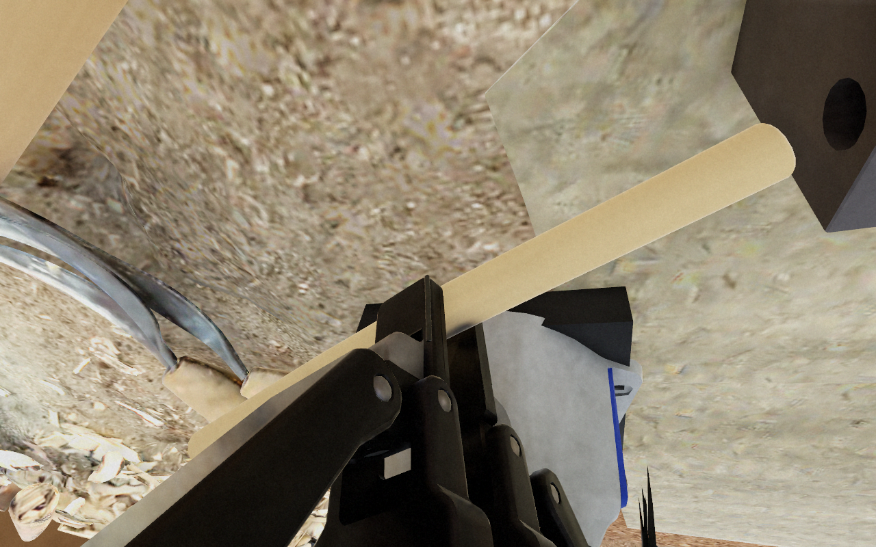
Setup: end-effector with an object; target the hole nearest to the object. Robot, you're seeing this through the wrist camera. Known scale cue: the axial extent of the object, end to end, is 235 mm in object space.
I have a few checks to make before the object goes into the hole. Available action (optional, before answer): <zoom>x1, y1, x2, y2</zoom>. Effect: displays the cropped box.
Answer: <zoom>496, 0, 876, 380</zoom>
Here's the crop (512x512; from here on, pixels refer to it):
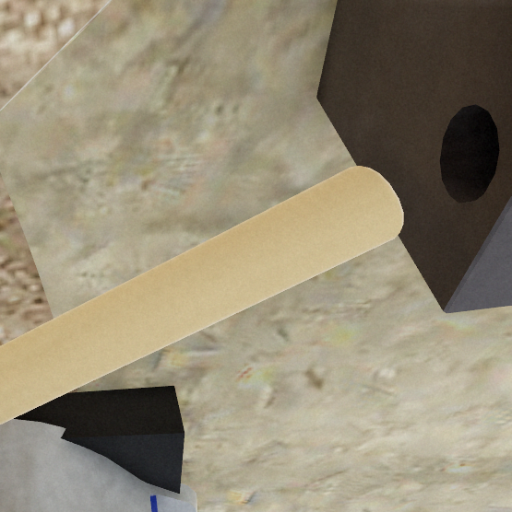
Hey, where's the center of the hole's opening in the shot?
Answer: (467,155)
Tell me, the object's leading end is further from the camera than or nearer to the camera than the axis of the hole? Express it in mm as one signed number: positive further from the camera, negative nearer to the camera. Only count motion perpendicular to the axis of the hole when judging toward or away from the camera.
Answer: -4.6
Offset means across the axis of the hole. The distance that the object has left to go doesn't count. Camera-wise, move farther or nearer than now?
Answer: Farther
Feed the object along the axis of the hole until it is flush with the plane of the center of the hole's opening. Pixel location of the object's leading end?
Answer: (485,178)
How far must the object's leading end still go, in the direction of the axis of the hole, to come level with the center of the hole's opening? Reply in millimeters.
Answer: 13.5 mm
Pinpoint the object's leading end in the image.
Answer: (381,197)
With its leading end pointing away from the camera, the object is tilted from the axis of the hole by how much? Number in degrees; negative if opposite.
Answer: -1.8
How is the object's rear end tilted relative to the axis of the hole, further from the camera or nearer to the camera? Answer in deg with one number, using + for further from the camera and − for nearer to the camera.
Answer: 1.8
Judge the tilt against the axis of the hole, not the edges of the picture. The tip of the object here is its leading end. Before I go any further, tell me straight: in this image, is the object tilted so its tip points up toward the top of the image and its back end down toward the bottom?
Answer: Yes
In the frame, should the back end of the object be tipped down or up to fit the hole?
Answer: up
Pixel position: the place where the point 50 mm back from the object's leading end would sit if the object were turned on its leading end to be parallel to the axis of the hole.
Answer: (72,255)
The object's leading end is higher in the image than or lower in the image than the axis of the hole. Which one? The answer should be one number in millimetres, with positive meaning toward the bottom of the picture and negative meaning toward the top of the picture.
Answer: 4.1
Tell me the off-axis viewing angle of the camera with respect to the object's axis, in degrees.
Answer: 72.1 deg
